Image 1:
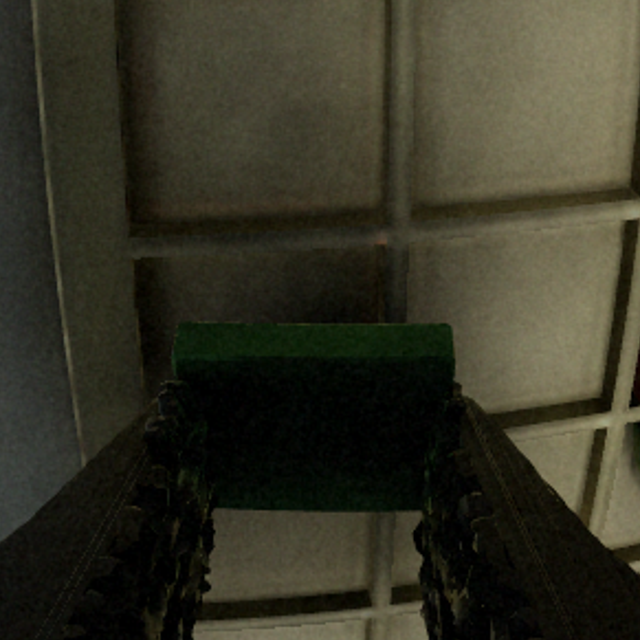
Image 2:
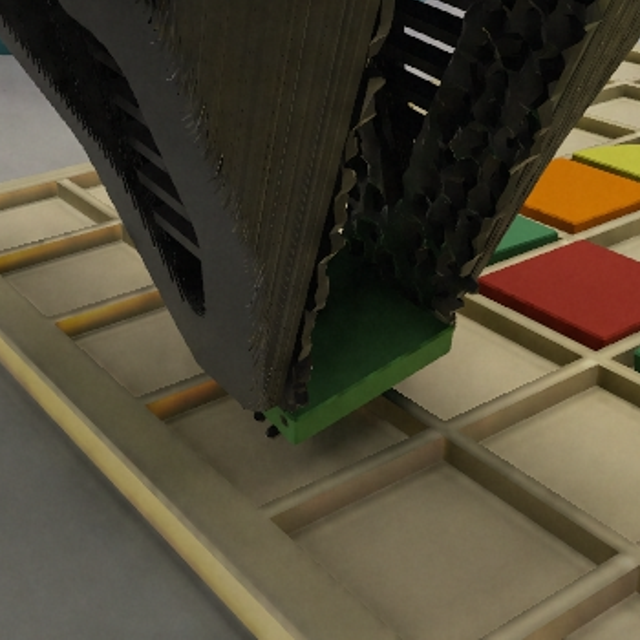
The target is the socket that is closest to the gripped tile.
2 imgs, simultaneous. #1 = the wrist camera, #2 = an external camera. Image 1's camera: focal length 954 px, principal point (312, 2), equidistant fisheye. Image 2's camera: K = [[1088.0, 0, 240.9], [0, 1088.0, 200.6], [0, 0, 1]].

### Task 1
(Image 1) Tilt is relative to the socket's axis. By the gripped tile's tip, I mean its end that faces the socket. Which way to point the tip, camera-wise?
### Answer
Away from the camera.
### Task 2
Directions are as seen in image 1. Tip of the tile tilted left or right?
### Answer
Right
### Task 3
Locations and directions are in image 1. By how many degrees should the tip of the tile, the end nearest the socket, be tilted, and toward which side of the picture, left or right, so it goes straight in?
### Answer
11° to the left
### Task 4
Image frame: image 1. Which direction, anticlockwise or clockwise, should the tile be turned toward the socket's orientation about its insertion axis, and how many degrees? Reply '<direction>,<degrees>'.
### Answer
clockwise,2
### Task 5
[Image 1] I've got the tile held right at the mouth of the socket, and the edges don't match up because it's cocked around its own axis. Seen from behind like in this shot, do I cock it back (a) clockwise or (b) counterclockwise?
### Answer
a
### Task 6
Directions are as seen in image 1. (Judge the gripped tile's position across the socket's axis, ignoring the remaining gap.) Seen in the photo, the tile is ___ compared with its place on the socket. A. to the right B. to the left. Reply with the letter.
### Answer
A
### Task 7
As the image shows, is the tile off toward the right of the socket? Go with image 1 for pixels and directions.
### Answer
Yes
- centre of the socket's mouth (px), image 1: (262, 360)
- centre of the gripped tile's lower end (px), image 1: (317, 408)
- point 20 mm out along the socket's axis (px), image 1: (277, 472)
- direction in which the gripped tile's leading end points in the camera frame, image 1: [0.04, -0.45, 0.89]
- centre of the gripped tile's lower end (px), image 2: (311, 336)
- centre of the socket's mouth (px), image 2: (283, 416)
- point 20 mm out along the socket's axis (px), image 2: (279, 279)
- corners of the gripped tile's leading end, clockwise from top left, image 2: (174, 322), (325, 245), (452, 351), (294, 448)
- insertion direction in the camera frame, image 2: [0.04, 0.93, 0.37]
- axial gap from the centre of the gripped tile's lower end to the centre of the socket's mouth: 10.1 mm
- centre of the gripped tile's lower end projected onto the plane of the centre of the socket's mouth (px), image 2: (312, 403)
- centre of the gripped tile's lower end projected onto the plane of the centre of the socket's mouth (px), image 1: (306, 356)
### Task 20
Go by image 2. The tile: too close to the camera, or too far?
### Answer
Too far
